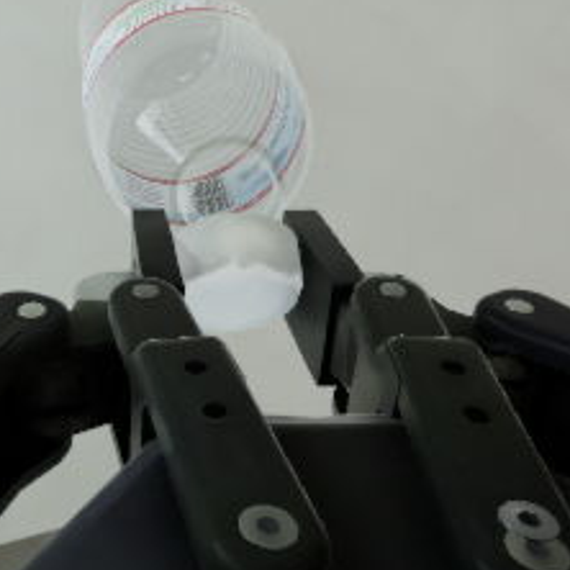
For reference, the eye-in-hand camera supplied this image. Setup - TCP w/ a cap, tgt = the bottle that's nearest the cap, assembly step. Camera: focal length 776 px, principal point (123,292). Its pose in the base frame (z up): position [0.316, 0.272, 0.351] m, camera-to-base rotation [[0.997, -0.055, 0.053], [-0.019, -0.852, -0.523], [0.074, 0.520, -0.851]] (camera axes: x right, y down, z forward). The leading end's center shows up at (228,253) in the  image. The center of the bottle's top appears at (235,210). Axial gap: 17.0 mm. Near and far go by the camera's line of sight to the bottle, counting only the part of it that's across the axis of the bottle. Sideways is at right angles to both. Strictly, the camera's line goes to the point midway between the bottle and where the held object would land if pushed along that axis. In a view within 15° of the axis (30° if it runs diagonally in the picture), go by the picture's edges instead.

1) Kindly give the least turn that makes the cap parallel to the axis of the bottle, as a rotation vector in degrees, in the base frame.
[-26, 2, 0]

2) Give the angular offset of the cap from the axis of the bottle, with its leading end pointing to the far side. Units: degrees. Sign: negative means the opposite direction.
-24

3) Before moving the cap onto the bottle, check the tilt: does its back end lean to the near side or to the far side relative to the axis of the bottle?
Far side

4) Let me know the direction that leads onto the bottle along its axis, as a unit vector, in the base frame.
[0.00, 0.00, -1.00]

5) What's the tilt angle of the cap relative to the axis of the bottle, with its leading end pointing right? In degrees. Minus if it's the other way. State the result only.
12

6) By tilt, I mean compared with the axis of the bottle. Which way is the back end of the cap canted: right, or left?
It's canted left.

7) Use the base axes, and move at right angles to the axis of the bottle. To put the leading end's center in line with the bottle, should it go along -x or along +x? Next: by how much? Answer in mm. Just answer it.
+x, 4.8 mm

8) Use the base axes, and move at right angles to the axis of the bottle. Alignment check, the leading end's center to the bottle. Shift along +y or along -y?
+y
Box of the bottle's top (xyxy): [186, 164, 283, 254]
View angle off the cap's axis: 56°
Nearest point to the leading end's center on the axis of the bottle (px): (251,246)
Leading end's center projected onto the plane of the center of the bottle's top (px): (214,217)
